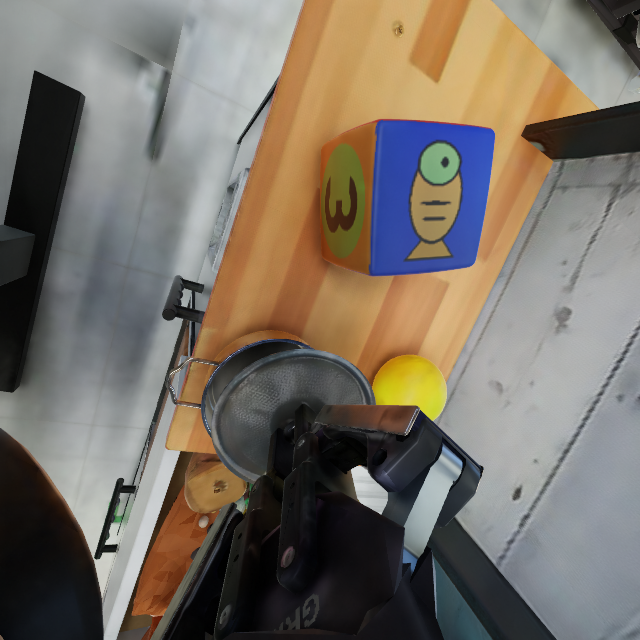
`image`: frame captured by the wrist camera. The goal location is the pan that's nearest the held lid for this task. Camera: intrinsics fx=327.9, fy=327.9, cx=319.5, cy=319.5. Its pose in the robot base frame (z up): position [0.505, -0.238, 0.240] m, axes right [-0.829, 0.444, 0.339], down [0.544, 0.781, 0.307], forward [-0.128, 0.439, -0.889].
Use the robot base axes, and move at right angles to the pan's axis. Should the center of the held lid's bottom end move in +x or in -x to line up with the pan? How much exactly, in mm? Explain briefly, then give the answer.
Move right ≈ -9.3 mm, along [-0.98, 0.19, 0.00]
Move away from the camera ≈ 10.5 mm, along [0.19, 0.98, 0.00]
x: -9.3 × -0.98 + 10.5 × 0.19 = 11.1 mm
Final answer: 11.1 mm +x

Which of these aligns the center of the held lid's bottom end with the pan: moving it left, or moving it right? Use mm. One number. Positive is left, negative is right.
9.3

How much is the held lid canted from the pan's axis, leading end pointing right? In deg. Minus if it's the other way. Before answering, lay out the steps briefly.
Leading end at [297, 422]
10 mm back along its center line: [299, 433]
If it were straight, that would be at [302, 432]
The difference has a component of 2.5 px left
At about 1.78 px/mm, that's 2.5 / 1.78 = 1.4 mm
Its back end leans asin(1.4 / 10) = 8° that way, so its leading end points right
Final answer: 8

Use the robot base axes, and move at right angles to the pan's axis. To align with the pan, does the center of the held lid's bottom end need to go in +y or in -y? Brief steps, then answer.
Move right ≈ -9.3 mm, along [-0.98, 0.19, 0.00]
Move away from the camera ≈ 10.5 mm, along [0.19, 0.98, 0.00]
y: -9.3 × 0.19 + 10.5 × 0.98 = 8.5 mm
Final answer: +y

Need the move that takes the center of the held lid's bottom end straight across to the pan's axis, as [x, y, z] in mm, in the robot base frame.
[11.1, 8.6, 0.0]

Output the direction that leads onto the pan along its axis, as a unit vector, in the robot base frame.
[0.00, 0.00, -1.00]

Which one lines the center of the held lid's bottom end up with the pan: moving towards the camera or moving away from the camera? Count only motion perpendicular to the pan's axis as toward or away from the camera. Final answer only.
away
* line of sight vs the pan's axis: 34 deg
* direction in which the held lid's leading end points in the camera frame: [-0.21, -0.34, 0.92]
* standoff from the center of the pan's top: 46.4 mm
